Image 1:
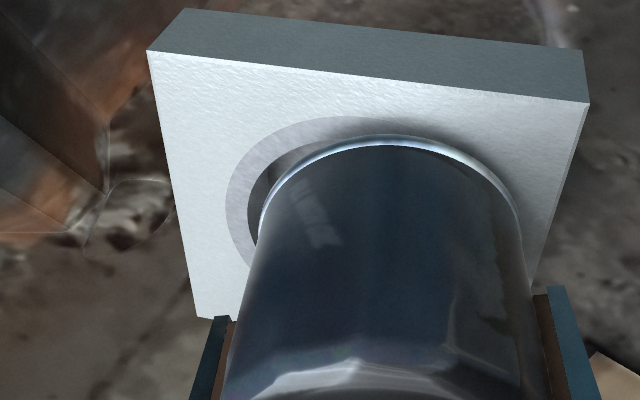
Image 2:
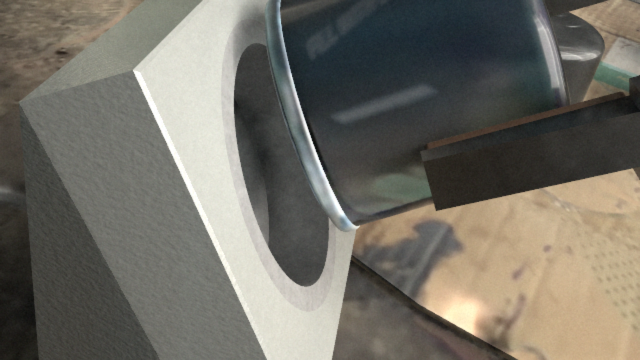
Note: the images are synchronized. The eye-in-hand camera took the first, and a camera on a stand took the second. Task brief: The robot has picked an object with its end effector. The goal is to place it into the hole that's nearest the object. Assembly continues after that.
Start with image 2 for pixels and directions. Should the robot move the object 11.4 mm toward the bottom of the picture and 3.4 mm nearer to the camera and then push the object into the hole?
No. Swing the object's tail end 4 degrees toward the bottom of the picture and 6 degrees nearer to the camera, pivoting on its leading end. Then make that move, and slide it straight in.
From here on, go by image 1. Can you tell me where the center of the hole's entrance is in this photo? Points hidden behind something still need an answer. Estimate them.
(362, 238)
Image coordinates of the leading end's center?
(387, 237)
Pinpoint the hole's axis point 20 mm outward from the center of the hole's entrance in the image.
(348, 290)
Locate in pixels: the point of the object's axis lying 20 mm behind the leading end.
(385, 293)
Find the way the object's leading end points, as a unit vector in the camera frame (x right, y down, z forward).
[0.10, -0.63, 0.77]
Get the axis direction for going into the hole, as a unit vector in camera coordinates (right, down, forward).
[0.23, -0.64, 0.74]
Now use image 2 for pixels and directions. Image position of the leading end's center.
(306, 117)
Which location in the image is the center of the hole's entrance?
(287, 164)
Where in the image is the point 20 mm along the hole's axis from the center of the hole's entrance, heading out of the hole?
(356, 148)
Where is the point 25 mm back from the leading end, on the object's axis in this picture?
(391, 89)
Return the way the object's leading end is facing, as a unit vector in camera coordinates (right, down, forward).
[-0.94, 0.29, 0.18]
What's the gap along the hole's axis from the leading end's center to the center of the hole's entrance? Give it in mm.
7.3 mm
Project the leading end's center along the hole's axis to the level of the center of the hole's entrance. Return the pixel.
(282, 123)
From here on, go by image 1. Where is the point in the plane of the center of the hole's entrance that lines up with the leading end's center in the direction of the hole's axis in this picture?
(391, 218)
